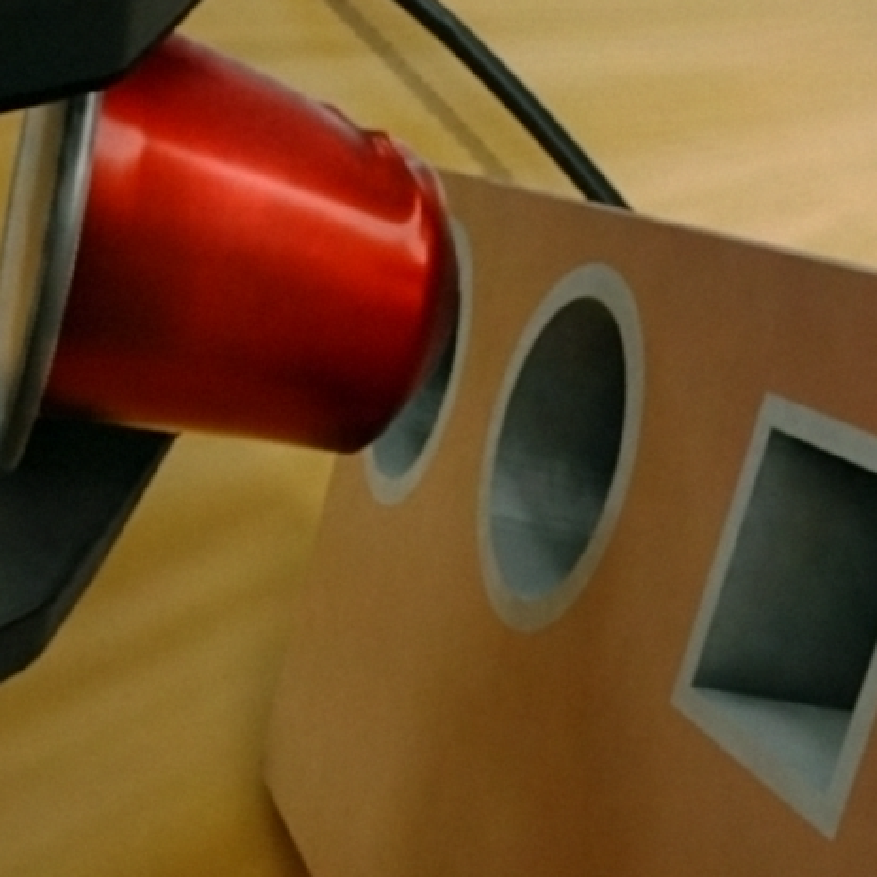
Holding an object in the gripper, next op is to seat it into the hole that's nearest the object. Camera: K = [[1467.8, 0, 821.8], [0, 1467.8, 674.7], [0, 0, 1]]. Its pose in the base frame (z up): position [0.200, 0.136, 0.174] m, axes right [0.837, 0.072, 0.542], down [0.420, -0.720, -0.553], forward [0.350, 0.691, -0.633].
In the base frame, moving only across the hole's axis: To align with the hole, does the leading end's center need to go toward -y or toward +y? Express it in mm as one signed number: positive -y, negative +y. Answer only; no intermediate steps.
-3.6

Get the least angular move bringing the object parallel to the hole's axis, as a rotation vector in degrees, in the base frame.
[0, 0, 0]

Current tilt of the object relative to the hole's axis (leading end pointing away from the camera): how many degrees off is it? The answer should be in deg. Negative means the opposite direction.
0

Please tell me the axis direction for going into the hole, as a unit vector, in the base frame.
[0.94, 0.35, 0.00]

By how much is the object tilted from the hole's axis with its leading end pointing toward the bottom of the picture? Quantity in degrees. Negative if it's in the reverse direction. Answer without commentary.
0

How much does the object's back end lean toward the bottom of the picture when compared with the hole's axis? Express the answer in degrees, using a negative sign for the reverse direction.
0

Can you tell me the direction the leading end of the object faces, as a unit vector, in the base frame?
[0.93, 0.35, 0.01]

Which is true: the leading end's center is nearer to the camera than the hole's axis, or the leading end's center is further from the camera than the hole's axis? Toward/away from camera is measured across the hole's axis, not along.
Nearer
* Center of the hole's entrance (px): (552,448)
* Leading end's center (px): (432,314)
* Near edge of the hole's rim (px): (616,469)
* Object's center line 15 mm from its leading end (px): (231,257)
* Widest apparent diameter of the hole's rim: 310 px
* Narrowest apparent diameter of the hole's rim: 121 px
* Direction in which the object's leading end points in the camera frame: [0.81, 0.13, 0.57]
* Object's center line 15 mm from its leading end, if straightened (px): (231,255)
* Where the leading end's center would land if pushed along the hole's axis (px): (630,372)
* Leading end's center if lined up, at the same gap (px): (366,401)
